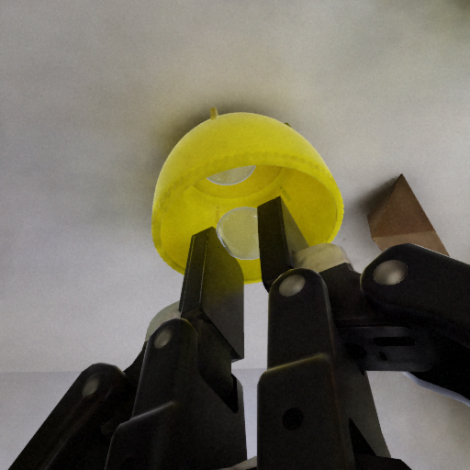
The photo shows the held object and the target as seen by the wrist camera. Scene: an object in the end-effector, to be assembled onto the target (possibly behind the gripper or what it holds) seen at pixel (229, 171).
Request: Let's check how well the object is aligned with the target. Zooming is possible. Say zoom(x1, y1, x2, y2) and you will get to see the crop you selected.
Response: zoom(160, 130, 320, 290)
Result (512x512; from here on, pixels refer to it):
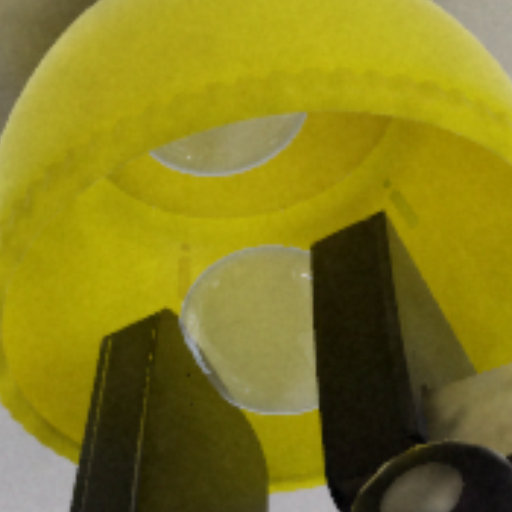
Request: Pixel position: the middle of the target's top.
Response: (223, 131)
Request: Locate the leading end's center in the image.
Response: (273, 316)
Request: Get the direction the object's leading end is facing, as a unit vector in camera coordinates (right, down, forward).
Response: [-0.05, -0.63, 0.78]
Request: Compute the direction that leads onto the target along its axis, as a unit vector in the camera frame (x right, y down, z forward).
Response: [-0.13, -0.76, 0.63]
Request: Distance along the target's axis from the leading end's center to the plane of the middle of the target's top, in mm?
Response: 19 mm
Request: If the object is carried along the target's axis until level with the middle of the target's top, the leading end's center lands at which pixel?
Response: (248, 185)
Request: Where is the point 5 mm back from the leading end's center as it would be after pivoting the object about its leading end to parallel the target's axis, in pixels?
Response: (281, 355)
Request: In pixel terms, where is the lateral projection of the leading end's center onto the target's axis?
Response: (248, 264)
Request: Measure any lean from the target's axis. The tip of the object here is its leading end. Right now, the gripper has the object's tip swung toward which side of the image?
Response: Right
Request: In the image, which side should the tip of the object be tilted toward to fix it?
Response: Left
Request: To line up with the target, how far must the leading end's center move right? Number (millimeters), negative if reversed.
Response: -2
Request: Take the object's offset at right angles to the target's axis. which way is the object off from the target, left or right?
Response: right
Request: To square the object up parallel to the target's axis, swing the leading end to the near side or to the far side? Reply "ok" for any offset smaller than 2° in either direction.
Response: Near side
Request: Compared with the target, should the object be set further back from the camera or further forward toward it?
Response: Further forward
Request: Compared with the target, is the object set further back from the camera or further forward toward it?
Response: Further back
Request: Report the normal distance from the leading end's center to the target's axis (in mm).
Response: 9 mm
